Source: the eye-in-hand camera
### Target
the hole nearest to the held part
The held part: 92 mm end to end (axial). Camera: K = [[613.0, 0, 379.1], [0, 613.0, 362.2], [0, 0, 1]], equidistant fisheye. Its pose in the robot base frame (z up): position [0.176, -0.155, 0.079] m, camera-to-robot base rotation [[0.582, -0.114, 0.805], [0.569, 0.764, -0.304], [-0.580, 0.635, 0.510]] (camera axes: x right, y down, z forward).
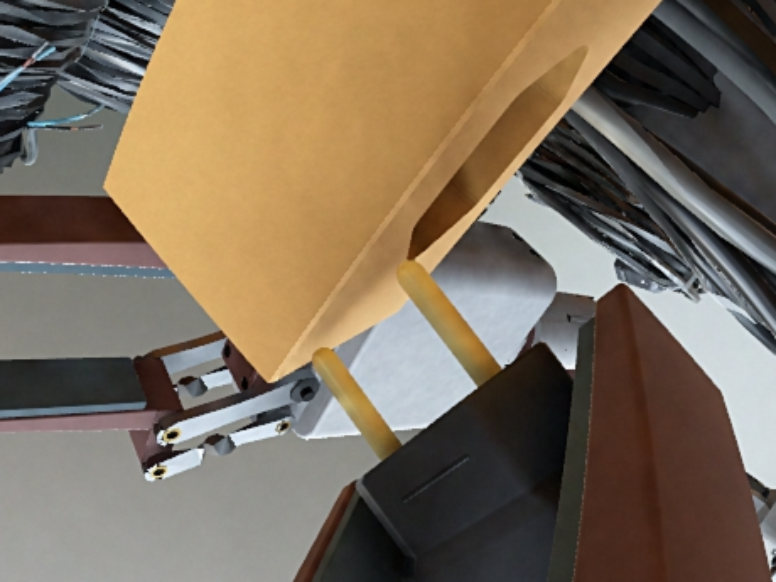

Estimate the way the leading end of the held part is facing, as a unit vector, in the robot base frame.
[-0.12, -0.99, -0.08]
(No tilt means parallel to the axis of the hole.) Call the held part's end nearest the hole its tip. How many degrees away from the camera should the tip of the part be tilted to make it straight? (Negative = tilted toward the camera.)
-3.2°
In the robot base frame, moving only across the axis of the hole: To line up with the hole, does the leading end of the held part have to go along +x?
Yes
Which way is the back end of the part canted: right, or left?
It's canted left.
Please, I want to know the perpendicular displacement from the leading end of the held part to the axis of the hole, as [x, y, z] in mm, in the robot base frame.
[12.3, -2.6, -25.2]
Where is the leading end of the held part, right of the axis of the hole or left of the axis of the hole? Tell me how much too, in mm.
Left, 27.9 mm
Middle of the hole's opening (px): (493, 158)
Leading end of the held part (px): (357, 310)
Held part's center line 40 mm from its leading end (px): (535, 550)
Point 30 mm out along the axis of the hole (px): (648, 314)
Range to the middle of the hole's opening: 8.7 cm
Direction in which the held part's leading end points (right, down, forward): [-0.59, -0.79, 0.16]
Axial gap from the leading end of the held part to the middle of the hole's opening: 2.3 mm
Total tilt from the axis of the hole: 6.8°
